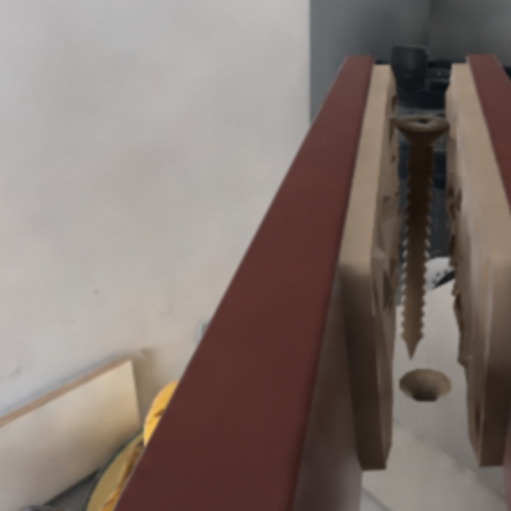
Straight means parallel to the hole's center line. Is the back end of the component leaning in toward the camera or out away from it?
toward
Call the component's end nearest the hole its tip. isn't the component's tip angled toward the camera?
no
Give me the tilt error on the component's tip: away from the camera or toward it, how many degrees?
Away from the camera, 6°
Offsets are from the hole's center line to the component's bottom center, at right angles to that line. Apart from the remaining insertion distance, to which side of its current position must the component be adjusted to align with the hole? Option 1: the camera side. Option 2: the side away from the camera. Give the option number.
1
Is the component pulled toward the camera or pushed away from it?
pushed
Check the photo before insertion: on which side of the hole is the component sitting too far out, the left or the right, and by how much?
The left, 2.4 mm
